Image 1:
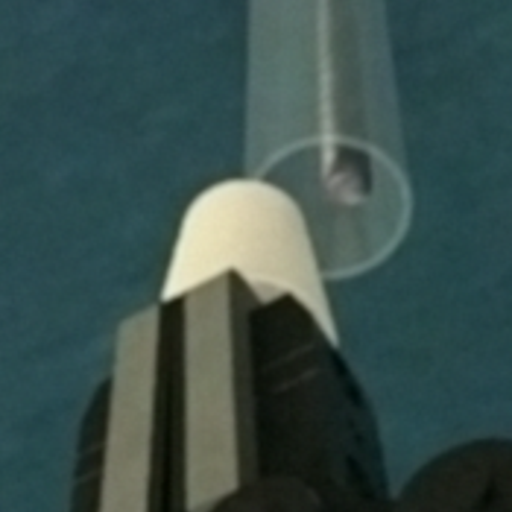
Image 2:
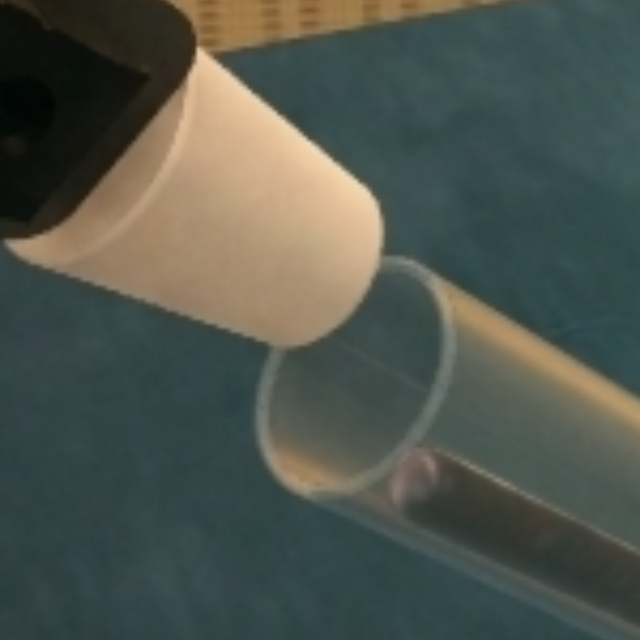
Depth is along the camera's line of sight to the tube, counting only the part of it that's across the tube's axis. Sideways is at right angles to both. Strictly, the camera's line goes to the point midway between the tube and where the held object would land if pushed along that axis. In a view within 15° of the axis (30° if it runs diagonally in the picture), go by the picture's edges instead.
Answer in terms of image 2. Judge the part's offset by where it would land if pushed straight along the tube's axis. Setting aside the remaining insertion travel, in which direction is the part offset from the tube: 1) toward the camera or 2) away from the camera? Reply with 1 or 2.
2
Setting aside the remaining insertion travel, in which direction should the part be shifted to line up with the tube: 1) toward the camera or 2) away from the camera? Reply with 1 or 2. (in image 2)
1
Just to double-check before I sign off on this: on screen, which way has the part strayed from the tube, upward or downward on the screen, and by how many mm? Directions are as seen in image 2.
Upward, 6.4 mm
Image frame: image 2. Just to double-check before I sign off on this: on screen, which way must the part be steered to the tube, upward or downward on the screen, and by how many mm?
Downward, 6.4 mm
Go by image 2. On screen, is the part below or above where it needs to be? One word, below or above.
above
